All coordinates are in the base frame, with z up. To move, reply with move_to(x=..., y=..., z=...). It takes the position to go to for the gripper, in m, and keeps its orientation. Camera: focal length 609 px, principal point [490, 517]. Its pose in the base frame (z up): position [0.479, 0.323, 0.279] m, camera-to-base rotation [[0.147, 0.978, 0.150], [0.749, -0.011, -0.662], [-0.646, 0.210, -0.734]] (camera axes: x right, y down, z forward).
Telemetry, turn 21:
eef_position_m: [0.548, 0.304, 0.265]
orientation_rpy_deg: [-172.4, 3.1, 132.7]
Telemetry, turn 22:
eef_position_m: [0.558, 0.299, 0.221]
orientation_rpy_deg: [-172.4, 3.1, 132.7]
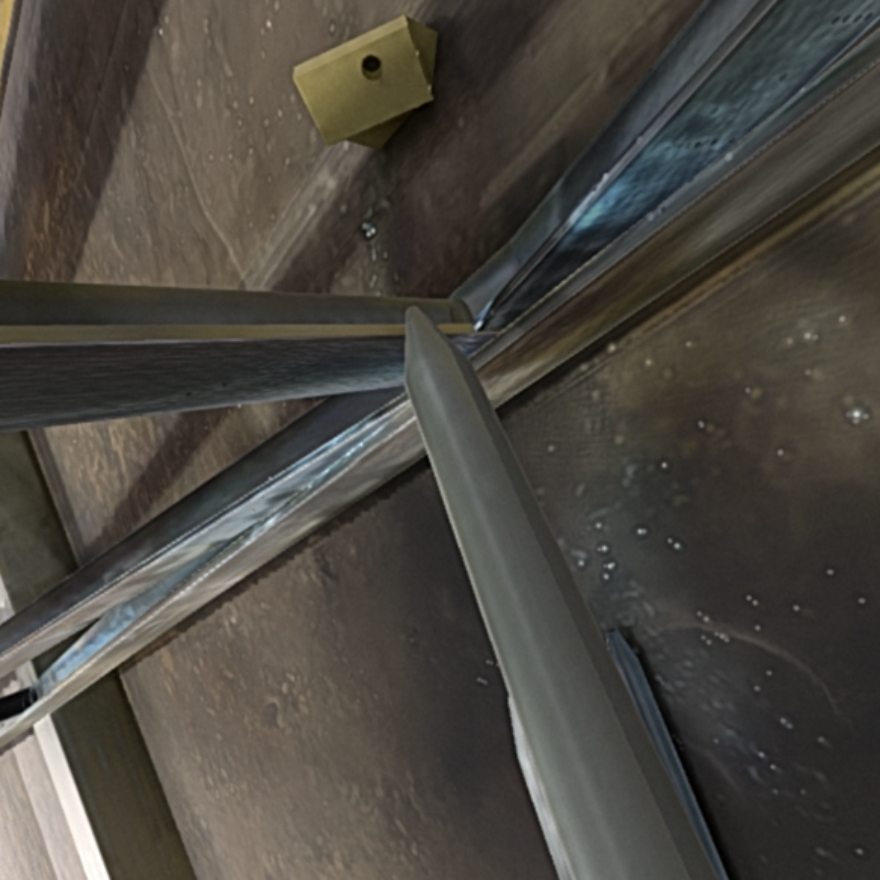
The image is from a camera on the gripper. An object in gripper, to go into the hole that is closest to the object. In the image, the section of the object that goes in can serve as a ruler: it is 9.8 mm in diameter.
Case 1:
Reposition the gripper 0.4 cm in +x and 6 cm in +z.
move_to(x=0.562, y=0.299, z=0.281)
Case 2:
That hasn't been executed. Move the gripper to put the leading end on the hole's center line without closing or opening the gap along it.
move_to(x=0.558, y=0.299, z=0.221)
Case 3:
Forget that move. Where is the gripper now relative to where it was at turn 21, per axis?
[0.010, -0.005, -0.044]
